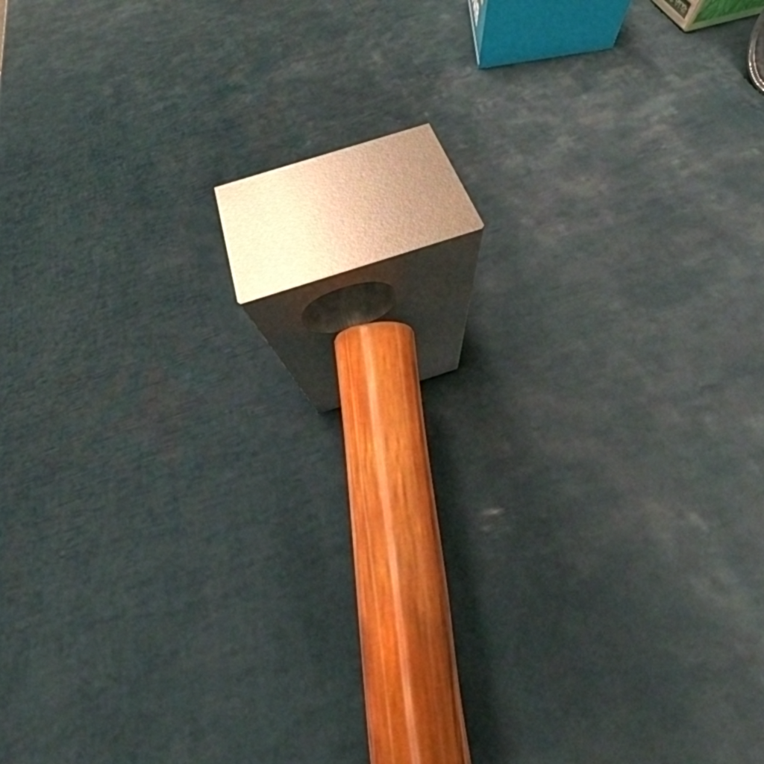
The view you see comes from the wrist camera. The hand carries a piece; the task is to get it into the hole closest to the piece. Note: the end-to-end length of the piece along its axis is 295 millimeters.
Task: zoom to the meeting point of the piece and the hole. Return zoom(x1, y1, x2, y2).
zoom(210, 230, 590, 610)
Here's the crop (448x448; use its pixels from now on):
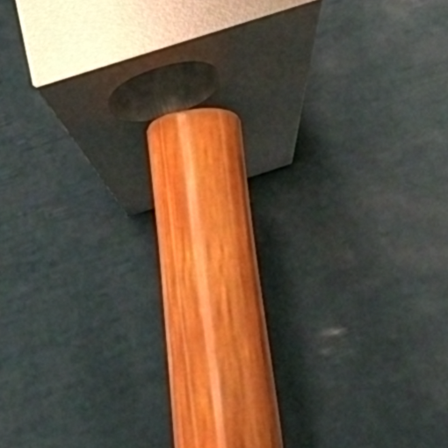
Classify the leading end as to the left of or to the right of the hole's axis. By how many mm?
5.1 mm right
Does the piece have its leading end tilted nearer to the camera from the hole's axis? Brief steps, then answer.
If it were straight, the piece would be seen about 60° from end-on
It's seen about 64° from end-on
Its back end leans 64 - 60 = 4° further from the camera, so its leading end points nearer to the camera
Answer: yes
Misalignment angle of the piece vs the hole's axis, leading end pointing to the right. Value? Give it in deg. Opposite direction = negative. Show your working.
Leading end at (193, 122)
50 mm back along its center line: (213, 287)
If it were straight, that would be at (247, 277)
The difference has a component of 35.5 px to the left
At about 3.72 px/mm, that's 35.5 / 3.72 = 9.5 mm
Its back end leans asin(9.5 / 50) = 11° that way, so its leading end points to the right
Answer: +11
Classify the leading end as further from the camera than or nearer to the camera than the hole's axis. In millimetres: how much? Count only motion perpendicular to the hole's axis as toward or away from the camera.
9.8 mm further
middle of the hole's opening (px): (164, 93)
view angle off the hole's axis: 56°
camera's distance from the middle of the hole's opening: 14.7 cm
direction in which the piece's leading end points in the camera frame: [-0.12, -0.94, 0.33]
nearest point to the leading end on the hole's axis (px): (171, 111)
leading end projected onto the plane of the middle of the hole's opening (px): (186, 104)
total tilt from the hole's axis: 11°
